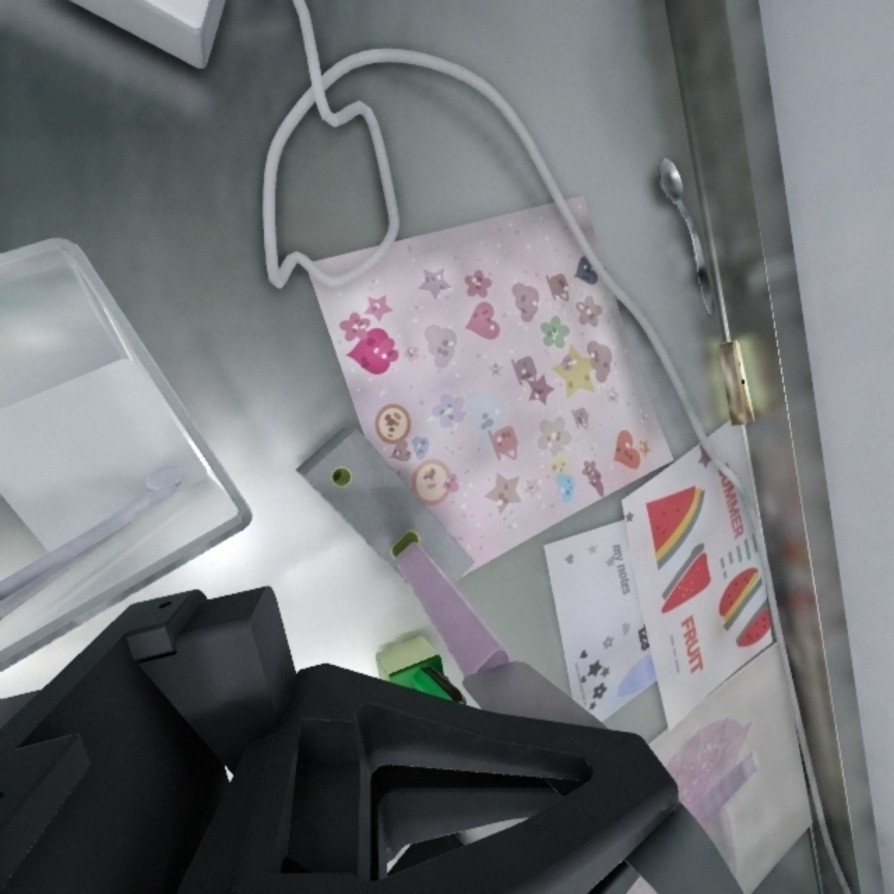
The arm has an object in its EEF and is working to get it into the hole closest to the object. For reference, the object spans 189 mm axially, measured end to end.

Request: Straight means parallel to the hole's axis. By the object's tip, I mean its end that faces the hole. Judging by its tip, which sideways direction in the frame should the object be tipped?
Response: Left
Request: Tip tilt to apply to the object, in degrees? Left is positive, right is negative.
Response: +7°
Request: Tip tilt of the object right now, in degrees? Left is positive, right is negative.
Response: -7°
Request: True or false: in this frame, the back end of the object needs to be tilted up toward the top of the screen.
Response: True
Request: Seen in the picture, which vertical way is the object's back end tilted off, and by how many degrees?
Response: Down, 4°
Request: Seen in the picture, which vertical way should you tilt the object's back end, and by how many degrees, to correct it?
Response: Up, 4°
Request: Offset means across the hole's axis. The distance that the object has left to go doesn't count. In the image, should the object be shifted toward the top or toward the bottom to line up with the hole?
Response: Toward the top
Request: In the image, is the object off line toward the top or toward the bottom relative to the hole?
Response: Toward the bottom
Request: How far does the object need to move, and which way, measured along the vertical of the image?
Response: 2.7 mm toward the top
